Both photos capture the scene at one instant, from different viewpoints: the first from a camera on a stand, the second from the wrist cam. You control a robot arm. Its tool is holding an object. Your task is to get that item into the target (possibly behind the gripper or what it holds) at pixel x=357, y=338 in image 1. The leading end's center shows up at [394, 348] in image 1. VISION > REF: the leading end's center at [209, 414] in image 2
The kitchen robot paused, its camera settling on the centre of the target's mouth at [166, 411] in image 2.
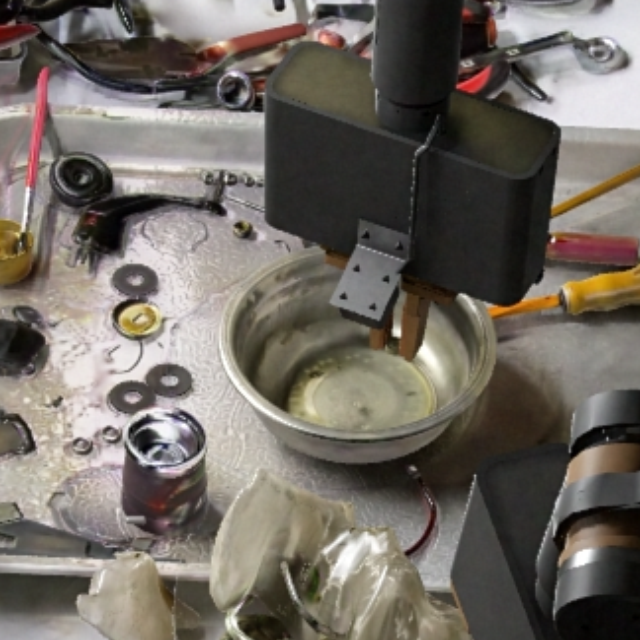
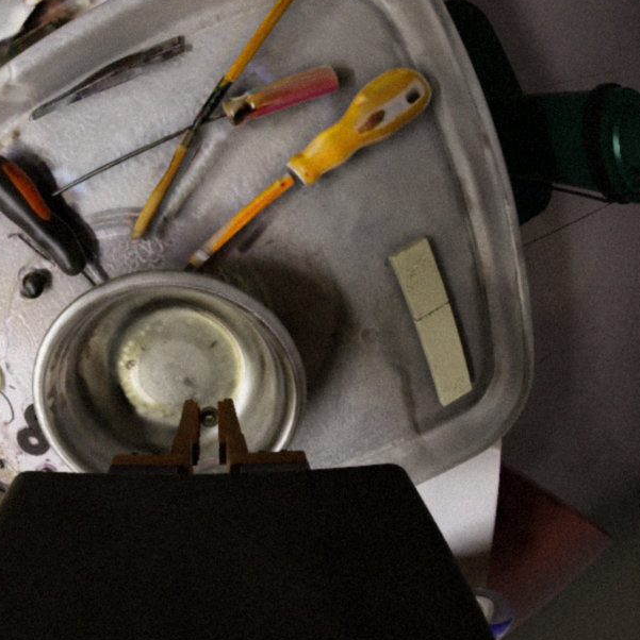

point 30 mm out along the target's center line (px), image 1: [360, 296]
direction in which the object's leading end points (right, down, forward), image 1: [-0.04, 0.71, 0.70]
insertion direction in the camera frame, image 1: [-0.04, 0.69, 0.72]
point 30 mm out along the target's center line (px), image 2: [162, 448]
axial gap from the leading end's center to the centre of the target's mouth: 3.0 mm
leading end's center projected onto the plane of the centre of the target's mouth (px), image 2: [209, 411]
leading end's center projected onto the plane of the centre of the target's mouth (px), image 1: [394, 353]

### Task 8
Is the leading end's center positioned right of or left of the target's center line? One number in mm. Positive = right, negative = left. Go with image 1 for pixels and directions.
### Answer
19.2

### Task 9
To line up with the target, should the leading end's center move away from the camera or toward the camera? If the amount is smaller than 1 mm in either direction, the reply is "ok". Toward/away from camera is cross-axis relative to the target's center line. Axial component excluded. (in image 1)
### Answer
away

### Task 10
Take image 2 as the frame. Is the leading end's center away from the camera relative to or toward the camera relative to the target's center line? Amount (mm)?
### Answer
toward, 0.8 mm

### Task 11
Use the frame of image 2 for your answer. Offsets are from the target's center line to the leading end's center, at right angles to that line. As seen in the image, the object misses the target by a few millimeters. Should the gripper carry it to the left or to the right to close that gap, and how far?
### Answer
To the left, 21.1 mm
